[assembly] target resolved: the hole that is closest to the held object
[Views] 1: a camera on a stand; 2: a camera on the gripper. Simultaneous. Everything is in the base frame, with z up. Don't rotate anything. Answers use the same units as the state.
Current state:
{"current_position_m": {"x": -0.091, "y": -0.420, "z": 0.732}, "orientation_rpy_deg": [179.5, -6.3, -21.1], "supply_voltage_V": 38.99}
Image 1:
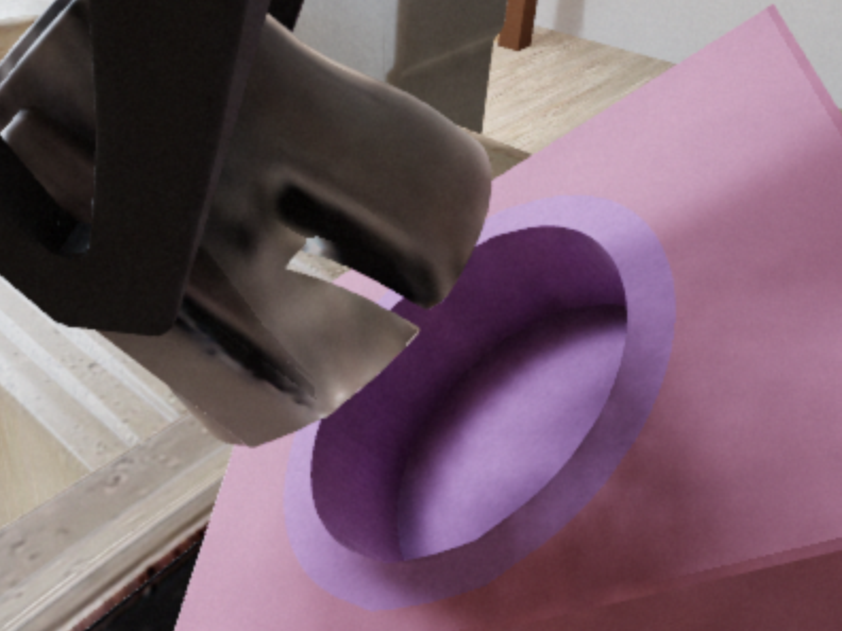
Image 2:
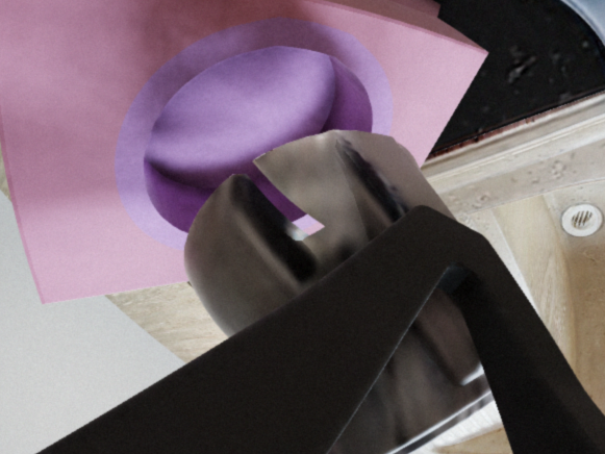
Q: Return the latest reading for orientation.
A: [179.5, -6.3, -21.1]
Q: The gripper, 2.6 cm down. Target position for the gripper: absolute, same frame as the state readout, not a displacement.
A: {"x": -0.091, "y": -0.420, "z": 0.706}
